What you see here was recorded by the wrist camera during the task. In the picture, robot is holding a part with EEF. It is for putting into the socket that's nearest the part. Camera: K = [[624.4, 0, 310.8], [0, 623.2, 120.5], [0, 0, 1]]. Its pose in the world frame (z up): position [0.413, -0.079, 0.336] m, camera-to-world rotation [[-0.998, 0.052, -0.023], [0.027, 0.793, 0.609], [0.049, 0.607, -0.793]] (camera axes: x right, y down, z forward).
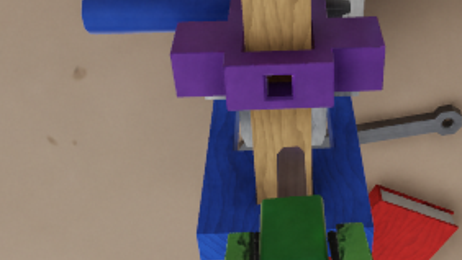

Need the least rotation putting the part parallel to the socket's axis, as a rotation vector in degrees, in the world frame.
[-4, 0, 0]

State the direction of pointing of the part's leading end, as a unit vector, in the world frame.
[0.00, 0.07, -1.00]

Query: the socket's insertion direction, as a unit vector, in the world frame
[0.00, 0.00, -1.00]

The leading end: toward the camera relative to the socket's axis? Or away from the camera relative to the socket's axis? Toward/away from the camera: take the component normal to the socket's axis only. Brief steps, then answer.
Leading end at (291, 153), socket at (279, 87)
Gap along the axis ≈ 27.3 mm
Pushed straight in, it lands at (289, 100)
Its miss has a component of 13.2 px away from the camera
Scale that way ≈ 2.46 px/mm
Offset = 13.2 / 2.46 = 5.4 mm
=> away

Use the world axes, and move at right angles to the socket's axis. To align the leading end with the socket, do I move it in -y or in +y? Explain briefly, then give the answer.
Move right ≈ -3.1 mm, along [-1.00, 0.03, 0.00]
Move away from the camera ≈ -5.3 mm, along [0.03, 1.00, 0.00]
y: -3.1 × 0.03 + -5.3 × 1.0 = -5.4 mm
=> -y

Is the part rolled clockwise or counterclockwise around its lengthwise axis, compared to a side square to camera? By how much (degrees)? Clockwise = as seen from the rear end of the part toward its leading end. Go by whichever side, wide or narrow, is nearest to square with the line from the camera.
3 degrees counterclockwise

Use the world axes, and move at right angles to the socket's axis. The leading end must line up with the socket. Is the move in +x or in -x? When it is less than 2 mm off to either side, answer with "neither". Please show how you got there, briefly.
Move right ≈ -3.1 mm, along [-1.00, 0.03, 0.00]
Move away from the camera ≈ -5.3 mm, along [0.03, 1.00, 0.00]
x: -3.1 × -1.0 + -5.3 × 0.03 = 2.9 mm
=> +x

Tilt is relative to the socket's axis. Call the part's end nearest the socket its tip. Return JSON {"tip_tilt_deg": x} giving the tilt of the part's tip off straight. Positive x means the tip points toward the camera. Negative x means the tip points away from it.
{"tip_tilt_deg": -4}

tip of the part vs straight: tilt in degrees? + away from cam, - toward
+4°

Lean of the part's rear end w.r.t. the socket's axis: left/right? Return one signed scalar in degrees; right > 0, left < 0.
0
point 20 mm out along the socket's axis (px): (280, 124)
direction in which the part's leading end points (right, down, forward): [-0.05, -0.55, 0.83]
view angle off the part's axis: 36 degrees
